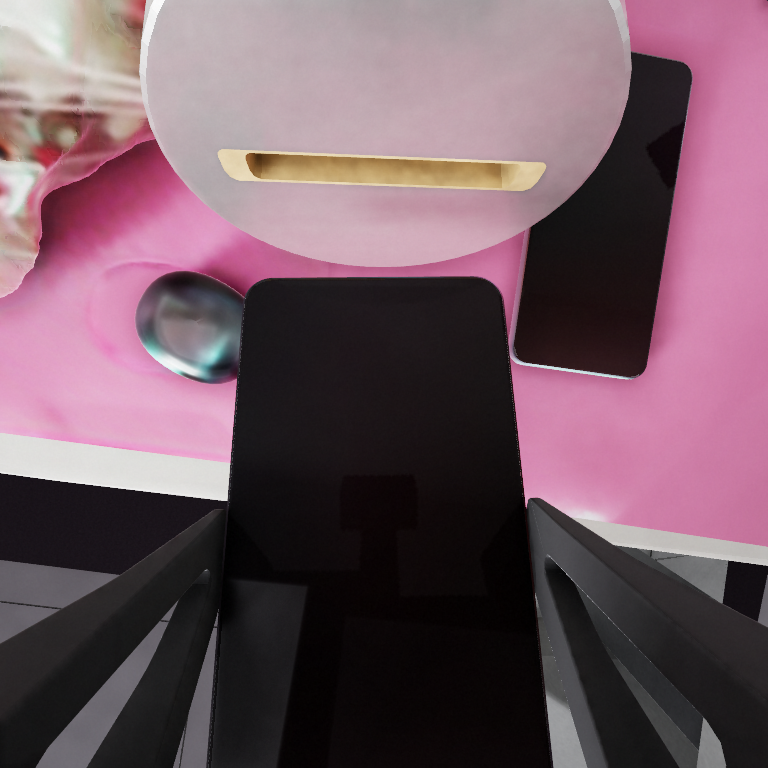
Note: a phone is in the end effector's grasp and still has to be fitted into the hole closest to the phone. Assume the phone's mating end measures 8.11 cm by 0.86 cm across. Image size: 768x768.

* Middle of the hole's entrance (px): [385, 171]
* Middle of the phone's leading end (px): [374, 280]
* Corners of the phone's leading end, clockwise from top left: [257, 274], [490, 273], [483, 286], [264, 287]
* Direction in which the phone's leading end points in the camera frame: [-0.02, -0.97, 0.26]
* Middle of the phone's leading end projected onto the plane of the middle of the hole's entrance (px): [374, 191]
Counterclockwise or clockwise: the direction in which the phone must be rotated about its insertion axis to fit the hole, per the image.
clockwise
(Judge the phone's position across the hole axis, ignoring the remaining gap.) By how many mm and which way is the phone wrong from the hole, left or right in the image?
3.5 mm left
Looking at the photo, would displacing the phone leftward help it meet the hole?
No
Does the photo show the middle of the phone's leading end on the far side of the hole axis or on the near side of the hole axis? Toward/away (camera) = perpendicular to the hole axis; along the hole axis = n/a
Far side
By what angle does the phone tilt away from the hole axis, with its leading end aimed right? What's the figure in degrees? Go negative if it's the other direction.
0
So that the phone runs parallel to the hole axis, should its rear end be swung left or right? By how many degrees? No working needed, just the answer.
0 degrees
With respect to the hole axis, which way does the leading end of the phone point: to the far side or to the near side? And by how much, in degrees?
Far side, 5 degrees
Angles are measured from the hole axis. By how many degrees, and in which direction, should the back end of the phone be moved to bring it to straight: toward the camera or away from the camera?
5°, away from the camera
